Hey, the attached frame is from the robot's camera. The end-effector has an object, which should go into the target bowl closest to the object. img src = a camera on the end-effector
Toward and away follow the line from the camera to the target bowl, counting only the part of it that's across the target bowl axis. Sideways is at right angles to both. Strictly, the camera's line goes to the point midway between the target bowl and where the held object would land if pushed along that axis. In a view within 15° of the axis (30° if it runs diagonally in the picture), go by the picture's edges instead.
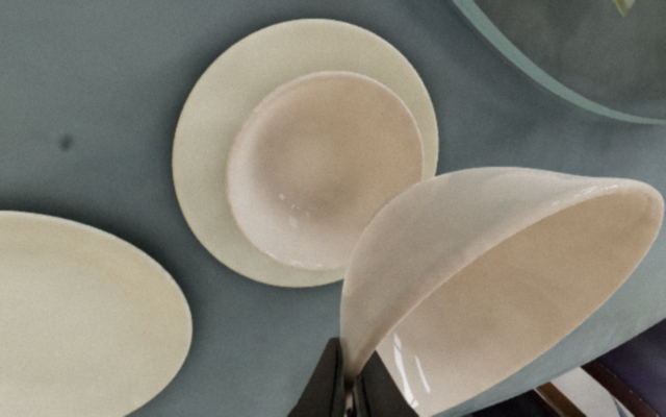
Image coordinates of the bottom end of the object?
(411, 228)

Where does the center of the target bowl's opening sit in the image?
(334, 184)

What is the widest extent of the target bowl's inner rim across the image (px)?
197 px

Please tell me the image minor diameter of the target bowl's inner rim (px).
177 px

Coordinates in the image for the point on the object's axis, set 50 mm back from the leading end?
(493, 321)

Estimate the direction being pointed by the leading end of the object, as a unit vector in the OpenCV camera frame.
[-0.35, -0.57, 0.74]

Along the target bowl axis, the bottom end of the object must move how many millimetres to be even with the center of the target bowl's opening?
41.8 mm

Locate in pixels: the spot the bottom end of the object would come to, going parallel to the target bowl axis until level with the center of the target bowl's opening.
(371, 195)

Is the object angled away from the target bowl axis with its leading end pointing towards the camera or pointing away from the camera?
Towards

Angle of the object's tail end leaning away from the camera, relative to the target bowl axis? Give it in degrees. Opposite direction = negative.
10

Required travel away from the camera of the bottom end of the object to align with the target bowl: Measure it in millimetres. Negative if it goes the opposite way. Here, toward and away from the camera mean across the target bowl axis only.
-22.6

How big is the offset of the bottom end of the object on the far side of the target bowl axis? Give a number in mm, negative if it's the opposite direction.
22.6

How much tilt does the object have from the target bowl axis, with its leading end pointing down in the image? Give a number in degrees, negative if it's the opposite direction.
-7

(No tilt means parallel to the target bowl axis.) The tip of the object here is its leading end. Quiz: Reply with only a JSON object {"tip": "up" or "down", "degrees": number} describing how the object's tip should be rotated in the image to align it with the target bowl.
{"tip": "down", "degrees": 7}
